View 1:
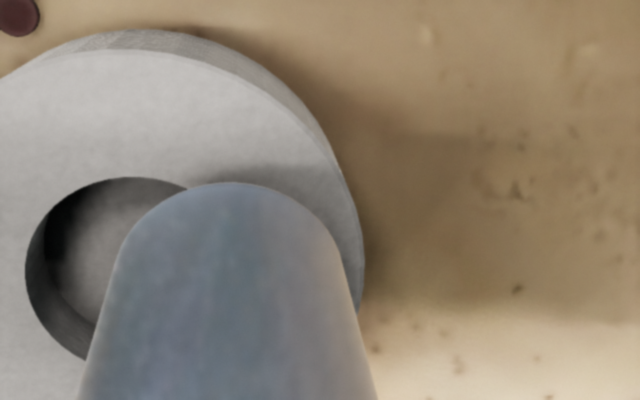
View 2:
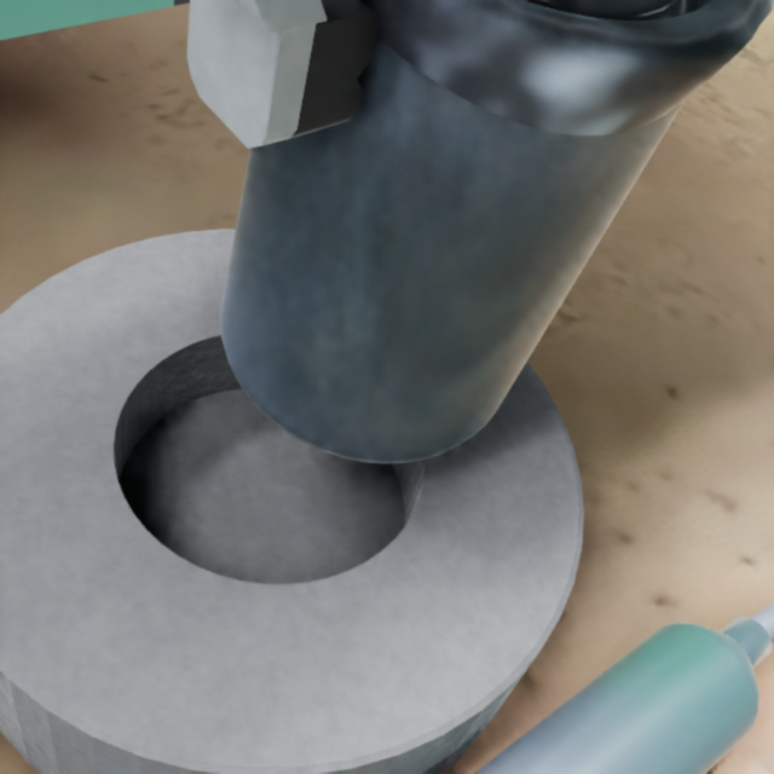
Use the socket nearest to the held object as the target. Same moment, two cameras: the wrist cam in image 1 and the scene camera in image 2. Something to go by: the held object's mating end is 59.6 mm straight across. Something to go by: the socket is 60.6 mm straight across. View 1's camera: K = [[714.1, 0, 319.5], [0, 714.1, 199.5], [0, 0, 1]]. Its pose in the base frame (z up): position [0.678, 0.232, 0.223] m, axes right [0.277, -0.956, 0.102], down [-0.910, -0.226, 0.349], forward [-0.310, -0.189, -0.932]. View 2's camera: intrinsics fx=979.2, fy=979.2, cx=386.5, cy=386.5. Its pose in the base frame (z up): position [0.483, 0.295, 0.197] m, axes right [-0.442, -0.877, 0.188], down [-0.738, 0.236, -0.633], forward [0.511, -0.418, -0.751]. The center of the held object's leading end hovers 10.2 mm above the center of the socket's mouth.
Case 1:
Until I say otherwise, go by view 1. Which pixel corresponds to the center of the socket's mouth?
(138, 280)
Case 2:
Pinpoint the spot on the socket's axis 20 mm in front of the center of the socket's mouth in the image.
(128, 316)
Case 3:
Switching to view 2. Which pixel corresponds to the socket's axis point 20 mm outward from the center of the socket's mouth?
(285, 380)
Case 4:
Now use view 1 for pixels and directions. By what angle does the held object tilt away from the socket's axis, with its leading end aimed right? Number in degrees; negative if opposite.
-1
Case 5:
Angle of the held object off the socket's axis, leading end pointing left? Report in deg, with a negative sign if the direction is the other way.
1
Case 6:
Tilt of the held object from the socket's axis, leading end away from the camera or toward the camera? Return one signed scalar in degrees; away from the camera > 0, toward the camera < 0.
-5
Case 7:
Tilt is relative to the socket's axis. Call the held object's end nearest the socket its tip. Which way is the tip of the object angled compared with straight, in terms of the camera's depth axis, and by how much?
Toward the camera, 5°
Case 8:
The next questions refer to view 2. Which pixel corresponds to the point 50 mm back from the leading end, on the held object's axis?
(435, 159)
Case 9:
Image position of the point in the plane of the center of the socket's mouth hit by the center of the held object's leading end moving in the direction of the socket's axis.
(356, 376)
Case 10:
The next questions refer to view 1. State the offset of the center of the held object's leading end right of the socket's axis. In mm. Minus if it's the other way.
24.2
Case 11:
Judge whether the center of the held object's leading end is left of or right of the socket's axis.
right
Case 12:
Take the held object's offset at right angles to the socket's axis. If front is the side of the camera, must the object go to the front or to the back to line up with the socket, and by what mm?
To the back, 9.3 mm.
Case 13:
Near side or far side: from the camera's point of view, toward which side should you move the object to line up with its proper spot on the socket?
Far side
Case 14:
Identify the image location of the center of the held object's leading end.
(230, 279)
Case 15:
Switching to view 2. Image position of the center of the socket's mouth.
(273, 445)
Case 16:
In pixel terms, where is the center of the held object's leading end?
(364, 344)
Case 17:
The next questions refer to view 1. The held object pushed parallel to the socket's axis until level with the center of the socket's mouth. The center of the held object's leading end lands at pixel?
(231, 263)
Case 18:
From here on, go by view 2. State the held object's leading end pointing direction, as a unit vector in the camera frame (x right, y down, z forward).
[-0.25, 0.58, 0.78]
